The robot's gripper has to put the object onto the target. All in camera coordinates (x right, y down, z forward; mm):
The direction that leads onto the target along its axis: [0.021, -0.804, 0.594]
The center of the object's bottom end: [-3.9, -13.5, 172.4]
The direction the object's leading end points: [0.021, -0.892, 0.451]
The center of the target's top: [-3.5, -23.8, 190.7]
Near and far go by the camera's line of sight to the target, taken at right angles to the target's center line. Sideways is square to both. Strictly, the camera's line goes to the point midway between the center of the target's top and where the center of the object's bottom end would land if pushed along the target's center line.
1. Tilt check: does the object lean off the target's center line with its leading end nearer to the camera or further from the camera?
nearer
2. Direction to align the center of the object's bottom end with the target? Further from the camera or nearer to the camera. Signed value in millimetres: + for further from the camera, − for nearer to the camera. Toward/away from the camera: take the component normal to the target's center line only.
+8.6
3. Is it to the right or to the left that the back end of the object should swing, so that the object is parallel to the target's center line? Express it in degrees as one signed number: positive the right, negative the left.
0
